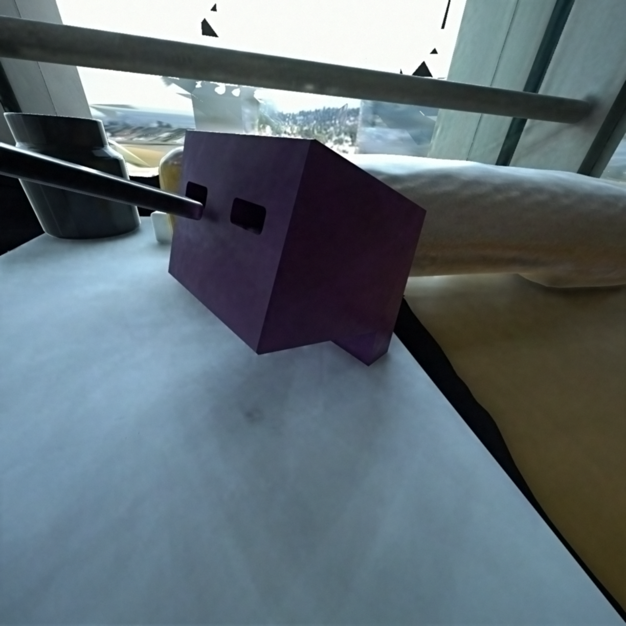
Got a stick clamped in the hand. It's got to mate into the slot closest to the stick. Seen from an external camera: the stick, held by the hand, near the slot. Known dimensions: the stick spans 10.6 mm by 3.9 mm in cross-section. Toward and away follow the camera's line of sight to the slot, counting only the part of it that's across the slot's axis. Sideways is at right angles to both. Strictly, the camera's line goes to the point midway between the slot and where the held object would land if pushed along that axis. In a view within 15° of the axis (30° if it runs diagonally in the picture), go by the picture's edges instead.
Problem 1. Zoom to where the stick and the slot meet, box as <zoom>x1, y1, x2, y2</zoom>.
<zoom>0, 10, 370, 380</zoom>
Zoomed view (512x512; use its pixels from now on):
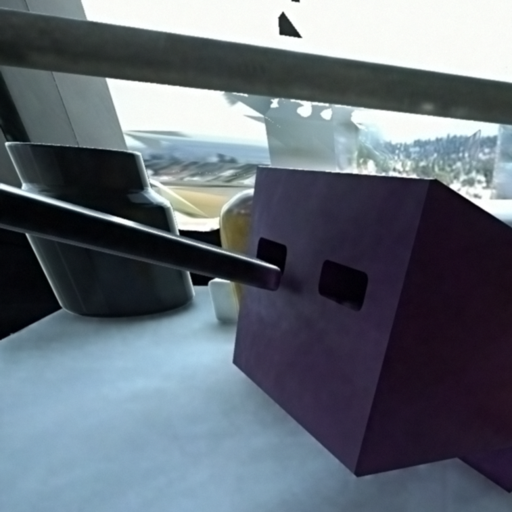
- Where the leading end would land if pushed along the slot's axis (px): [285, 279]
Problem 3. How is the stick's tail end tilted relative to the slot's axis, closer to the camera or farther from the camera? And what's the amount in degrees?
0°
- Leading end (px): [268, 275]
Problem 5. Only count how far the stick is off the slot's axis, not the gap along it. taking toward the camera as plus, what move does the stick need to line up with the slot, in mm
-6.7 mm
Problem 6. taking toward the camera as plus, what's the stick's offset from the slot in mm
+6.7 mm
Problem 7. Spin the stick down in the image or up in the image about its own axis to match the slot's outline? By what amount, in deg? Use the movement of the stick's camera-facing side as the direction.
0°
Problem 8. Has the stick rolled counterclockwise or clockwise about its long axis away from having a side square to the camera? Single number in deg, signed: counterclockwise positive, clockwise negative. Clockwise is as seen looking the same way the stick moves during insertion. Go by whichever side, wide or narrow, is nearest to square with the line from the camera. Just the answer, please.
-5
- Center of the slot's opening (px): [270, 256]
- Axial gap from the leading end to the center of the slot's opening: 2.9 mm
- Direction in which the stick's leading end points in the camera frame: [0.66, -0.03, 0.75]
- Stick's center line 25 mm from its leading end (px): [60, 220]
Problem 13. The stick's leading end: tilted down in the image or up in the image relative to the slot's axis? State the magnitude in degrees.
Down, 1°
